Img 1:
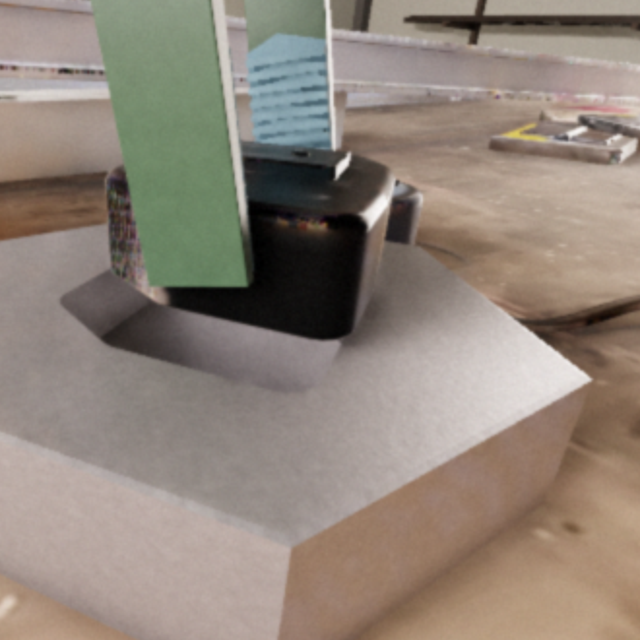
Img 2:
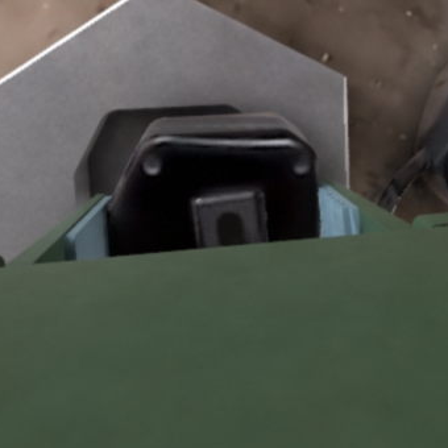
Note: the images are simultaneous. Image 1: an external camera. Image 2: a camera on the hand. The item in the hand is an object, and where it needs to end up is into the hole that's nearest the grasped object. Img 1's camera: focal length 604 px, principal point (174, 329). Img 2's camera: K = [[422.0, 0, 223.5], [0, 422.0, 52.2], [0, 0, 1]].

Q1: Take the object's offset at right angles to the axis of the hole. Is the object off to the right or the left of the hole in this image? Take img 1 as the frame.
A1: The right

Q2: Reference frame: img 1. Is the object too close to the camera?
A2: No.
